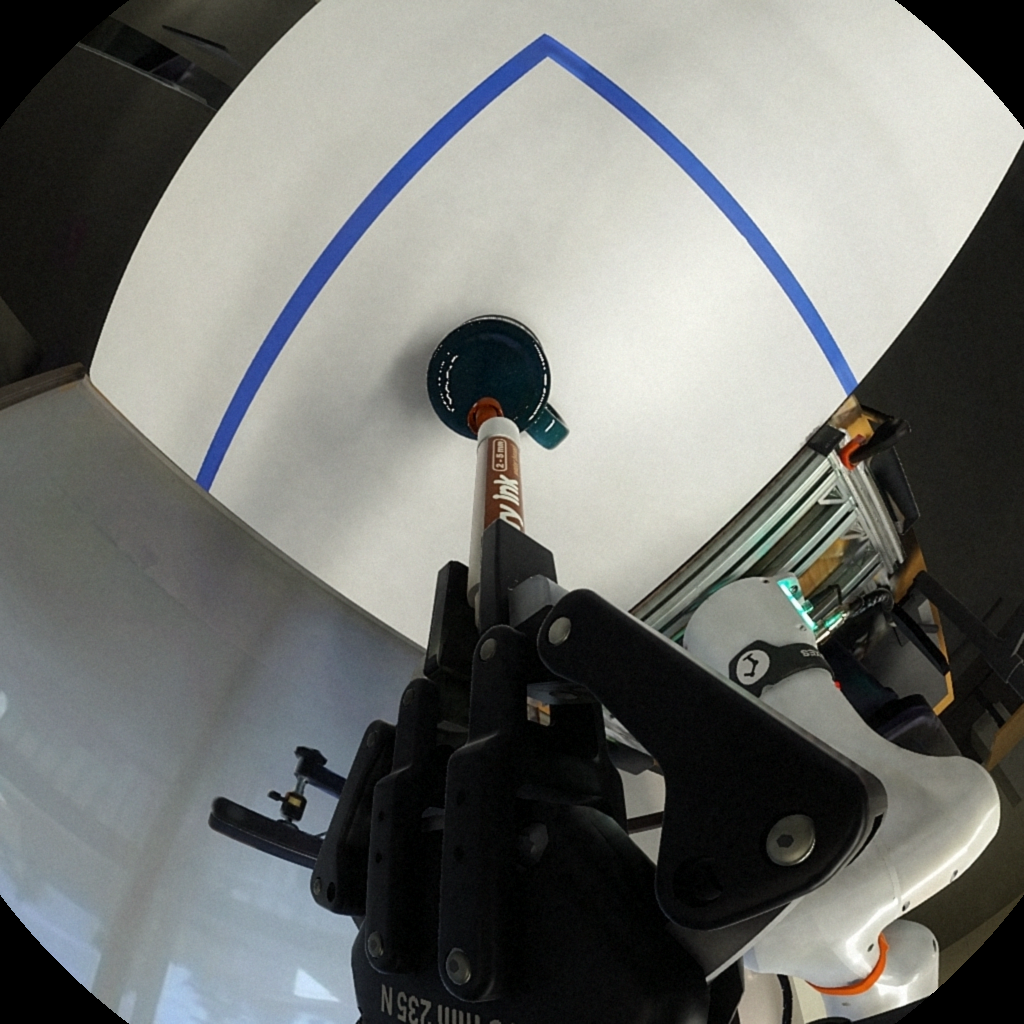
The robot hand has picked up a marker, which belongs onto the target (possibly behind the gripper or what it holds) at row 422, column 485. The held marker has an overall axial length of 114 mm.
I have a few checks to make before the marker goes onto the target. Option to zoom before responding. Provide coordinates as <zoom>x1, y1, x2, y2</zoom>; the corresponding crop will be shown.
<zoom>440, 380, 540, 480</zoom>
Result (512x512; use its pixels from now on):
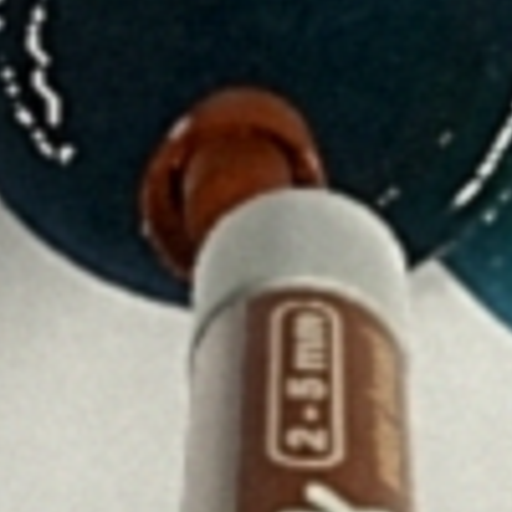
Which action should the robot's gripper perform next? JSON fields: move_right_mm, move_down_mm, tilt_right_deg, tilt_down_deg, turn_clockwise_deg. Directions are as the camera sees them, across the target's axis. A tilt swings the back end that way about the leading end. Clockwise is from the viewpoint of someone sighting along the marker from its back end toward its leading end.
{"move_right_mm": -6.8, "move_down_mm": 0.0, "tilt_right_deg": 0, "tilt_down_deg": -13, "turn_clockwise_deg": 0}
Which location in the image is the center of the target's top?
[232, 219]
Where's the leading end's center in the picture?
[300, 280]
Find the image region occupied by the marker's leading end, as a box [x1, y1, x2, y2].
[195, 187, 405, 370]
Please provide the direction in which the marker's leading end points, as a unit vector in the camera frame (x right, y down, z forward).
[-0.02, -0.62, 0.78]
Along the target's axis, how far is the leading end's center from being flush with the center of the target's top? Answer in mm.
Can't tell exactly when looking along the axis: about 6 to 29 mm. A side view would help.
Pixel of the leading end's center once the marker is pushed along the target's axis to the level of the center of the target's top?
[304, 218]
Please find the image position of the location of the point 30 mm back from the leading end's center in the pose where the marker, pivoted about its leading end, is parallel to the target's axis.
[294, 391]
